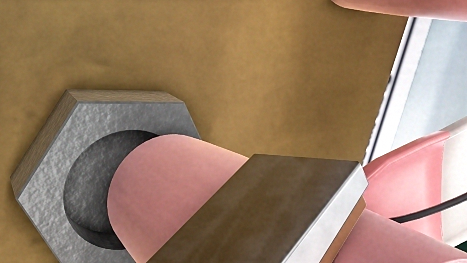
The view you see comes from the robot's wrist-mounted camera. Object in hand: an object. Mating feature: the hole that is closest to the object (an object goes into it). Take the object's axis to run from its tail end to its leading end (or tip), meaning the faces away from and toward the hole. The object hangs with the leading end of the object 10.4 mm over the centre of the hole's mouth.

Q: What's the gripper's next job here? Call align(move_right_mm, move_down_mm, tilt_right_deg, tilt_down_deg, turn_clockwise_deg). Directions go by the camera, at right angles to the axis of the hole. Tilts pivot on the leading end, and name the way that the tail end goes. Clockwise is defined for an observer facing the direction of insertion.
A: align(-8.4, 1.2, -4, 3, 0)

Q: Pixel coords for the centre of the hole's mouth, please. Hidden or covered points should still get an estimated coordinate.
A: (128, 191)

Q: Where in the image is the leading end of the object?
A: (167, 194)

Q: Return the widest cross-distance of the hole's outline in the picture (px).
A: 130 px

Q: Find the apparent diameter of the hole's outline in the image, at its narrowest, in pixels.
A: 114 px

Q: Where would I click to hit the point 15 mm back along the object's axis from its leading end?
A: (190, 211)

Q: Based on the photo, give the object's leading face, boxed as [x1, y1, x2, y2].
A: [106, 133, 221, 254]

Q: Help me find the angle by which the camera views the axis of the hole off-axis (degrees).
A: 27°

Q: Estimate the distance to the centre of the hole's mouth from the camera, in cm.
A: 15.9 cm

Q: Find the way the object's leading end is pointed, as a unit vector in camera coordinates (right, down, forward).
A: [-0.51, -0.19, 0.84]

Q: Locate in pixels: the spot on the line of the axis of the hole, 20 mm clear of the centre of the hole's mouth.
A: (150, 217)

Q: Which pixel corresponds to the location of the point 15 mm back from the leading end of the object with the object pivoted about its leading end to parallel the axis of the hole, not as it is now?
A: (187, 215)

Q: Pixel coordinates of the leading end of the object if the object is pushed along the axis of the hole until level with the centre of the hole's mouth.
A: (155, 182)
